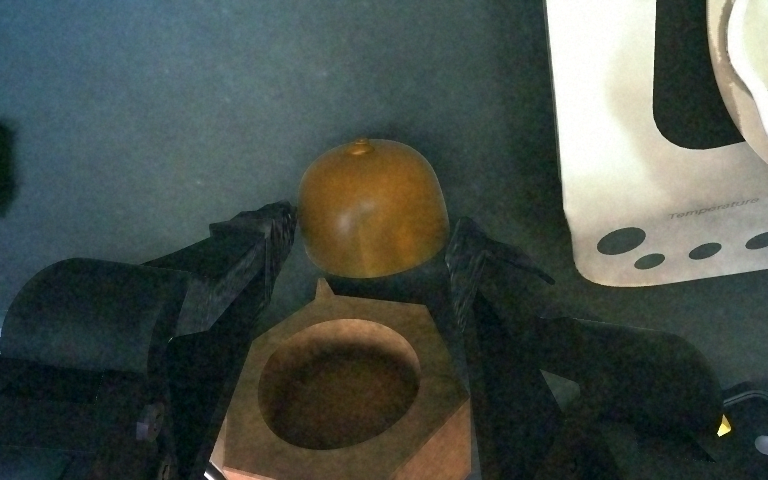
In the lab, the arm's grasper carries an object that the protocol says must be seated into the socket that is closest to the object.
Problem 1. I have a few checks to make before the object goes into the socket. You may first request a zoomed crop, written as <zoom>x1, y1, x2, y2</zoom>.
<zoom>150, 40, 590, 480</zoom>
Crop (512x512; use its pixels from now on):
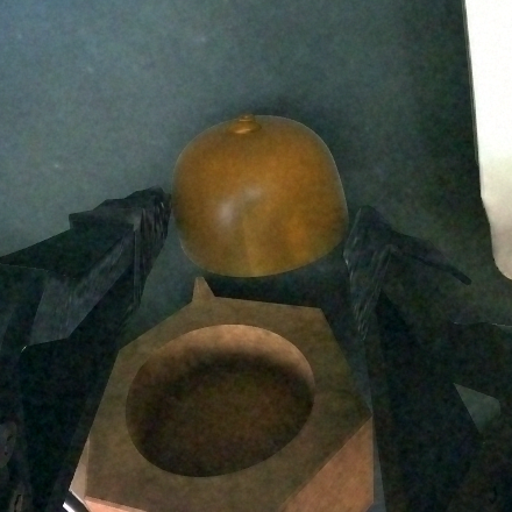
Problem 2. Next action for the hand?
Move the object 20.1 mm to the left and 23.1 mm toward the viewer. Then slide it straight in.
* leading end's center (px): (264, 226)
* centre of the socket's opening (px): (220, 388)
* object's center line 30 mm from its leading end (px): (247, 123)
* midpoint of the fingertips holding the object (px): (260, 215)
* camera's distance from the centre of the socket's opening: 14.4 cm
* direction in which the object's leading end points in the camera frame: [0.12, 0.81, 0.58]
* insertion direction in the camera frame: [0.12, 0.82, 0.56]
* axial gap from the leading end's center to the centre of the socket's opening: 32.7 mm
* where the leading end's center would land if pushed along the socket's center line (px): (277, 314)
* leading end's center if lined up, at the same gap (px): (195, 296)
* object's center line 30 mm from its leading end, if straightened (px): (248, 122)
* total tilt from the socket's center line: 1°
